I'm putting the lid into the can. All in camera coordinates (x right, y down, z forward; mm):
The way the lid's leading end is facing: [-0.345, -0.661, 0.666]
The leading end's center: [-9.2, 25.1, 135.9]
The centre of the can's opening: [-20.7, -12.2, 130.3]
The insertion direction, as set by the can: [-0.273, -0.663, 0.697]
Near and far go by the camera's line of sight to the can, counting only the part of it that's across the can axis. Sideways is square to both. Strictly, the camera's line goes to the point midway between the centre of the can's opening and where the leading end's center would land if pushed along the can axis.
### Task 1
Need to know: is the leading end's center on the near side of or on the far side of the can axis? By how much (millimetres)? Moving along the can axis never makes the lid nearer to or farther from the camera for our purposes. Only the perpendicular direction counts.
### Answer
Far side, 31.3 mm

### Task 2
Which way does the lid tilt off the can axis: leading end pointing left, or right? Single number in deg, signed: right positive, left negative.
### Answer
-4.2

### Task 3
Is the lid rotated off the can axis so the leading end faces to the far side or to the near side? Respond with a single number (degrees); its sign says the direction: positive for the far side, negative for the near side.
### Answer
-1.6

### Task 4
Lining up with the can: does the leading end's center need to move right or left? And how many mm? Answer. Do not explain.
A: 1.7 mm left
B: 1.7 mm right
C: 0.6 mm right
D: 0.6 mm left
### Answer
A
